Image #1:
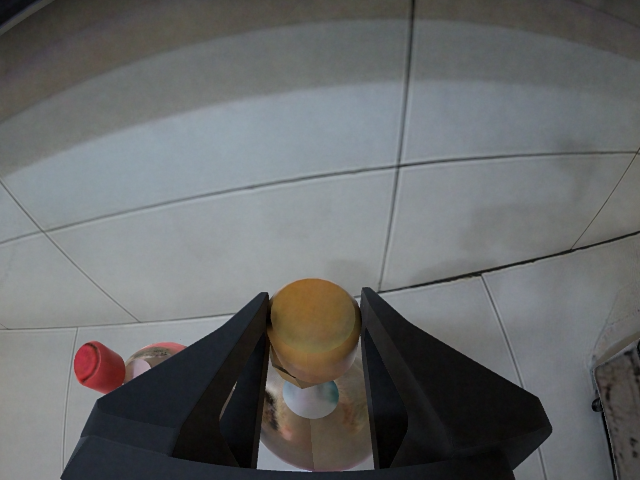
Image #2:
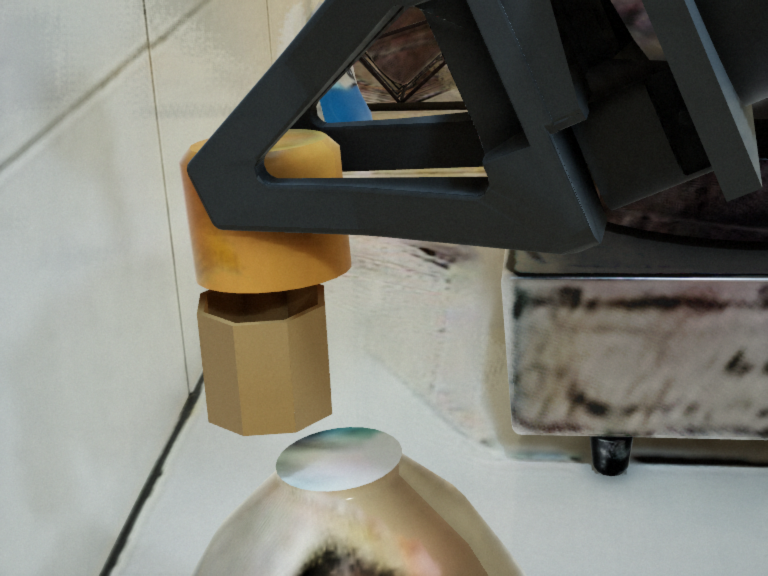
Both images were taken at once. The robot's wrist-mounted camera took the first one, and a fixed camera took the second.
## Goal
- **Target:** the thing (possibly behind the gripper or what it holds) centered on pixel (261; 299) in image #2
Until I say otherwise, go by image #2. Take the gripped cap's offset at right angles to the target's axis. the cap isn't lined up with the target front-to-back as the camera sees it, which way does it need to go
forward, toward the camera
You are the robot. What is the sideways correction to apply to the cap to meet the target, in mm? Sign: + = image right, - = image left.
-3.1 mm
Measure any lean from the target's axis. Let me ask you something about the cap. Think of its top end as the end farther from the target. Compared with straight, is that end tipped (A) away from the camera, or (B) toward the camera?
A
